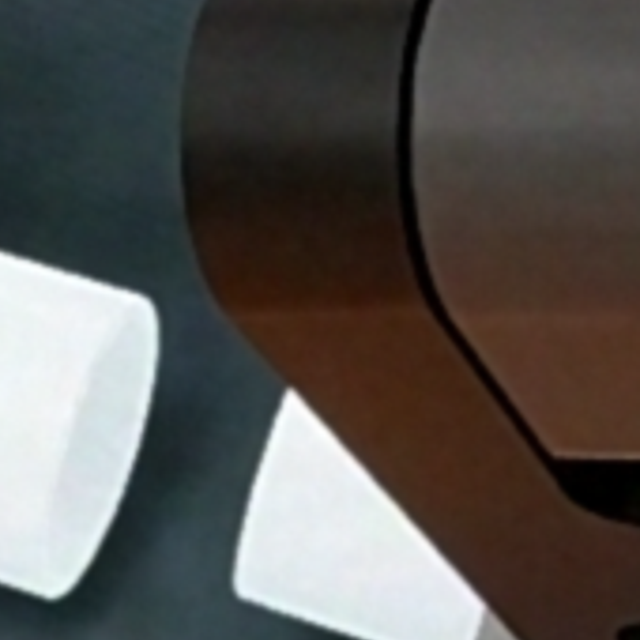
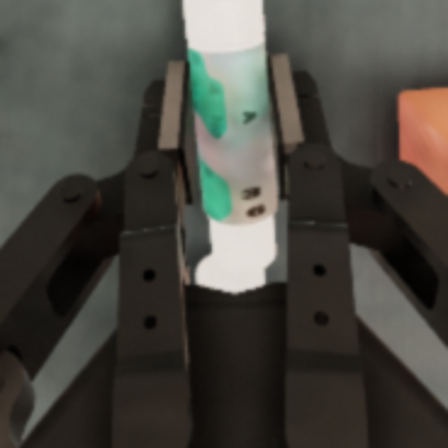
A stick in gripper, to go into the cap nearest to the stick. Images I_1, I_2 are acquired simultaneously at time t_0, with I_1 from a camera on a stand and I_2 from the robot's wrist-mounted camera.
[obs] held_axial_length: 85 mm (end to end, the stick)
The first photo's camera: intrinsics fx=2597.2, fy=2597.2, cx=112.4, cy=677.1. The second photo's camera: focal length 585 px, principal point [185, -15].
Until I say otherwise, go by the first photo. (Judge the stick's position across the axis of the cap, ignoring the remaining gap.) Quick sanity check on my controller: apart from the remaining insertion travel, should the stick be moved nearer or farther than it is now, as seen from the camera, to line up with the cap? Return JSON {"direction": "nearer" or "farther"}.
{"direction": "farther"}

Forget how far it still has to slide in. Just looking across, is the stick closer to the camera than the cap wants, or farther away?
closer

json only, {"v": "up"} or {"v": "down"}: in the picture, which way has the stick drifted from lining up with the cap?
{"v": "up"}

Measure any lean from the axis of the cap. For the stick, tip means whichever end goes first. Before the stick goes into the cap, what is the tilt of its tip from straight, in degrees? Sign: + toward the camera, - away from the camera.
+2°

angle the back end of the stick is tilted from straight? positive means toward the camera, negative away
-2°

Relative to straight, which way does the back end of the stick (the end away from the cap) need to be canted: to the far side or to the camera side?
Camera side
